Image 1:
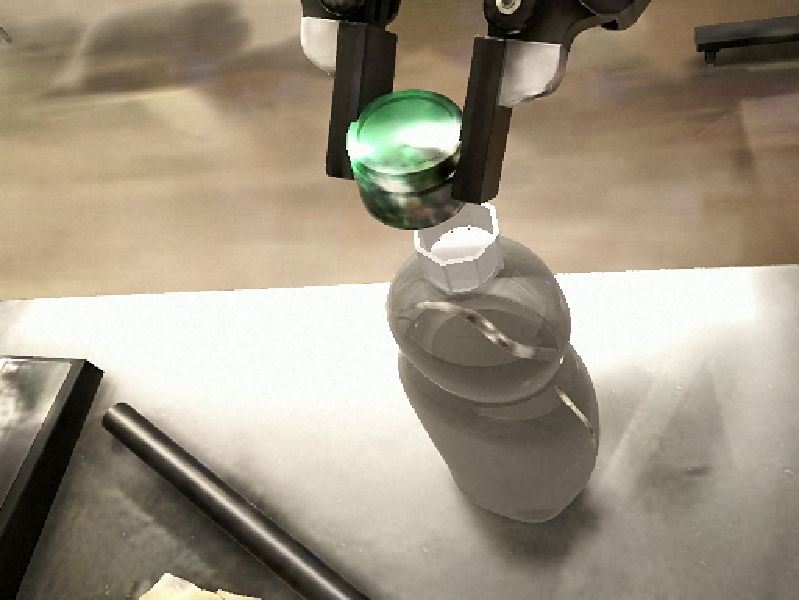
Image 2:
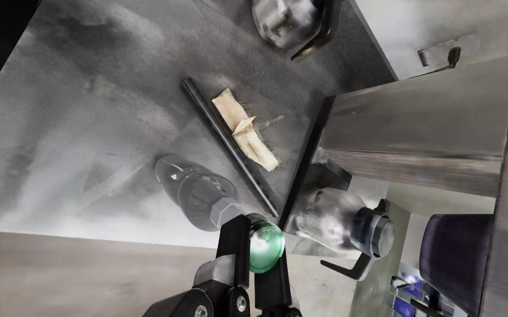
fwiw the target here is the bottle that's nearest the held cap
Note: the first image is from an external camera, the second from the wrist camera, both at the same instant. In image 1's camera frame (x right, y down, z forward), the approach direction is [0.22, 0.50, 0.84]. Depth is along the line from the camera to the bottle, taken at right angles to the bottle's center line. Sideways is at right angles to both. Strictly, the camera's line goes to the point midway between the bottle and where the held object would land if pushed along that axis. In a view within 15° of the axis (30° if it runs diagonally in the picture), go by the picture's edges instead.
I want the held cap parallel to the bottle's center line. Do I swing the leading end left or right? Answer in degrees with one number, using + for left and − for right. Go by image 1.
-5

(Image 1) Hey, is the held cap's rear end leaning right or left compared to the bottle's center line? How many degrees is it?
Right, 5 deg

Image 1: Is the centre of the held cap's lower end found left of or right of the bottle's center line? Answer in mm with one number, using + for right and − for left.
-7

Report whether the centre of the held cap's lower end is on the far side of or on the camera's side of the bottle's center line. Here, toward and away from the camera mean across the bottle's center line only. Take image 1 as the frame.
Far side

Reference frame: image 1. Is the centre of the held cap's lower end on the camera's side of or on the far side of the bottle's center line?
Far side
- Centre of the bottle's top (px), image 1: (454,227)
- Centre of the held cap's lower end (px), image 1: (416,185)
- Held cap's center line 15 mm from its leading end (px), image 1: (409,144)
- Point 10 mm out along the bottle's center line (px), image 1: (449,205)
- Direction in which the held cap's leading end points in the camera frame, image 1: [0.14, 0.54, 0.83]
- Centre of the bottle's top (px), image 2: (233,219)
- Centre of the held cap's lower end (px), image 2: (250,234)
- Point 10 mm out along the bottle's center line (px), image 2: (239,224)
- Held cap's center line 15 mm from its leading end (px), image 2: (261,245)
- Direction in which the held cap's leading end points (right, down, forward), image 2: [-0.47, -0.09, 0.88]
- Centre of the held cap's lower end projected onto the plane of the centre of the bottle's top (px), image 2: (240,226)
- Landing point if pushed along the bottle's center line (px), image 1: (426,217)

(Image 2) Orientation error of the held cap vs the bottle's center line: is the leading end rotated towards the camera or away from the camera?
Away

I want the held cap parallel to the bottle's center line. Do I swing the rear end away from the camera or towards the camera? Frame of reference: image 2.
Away
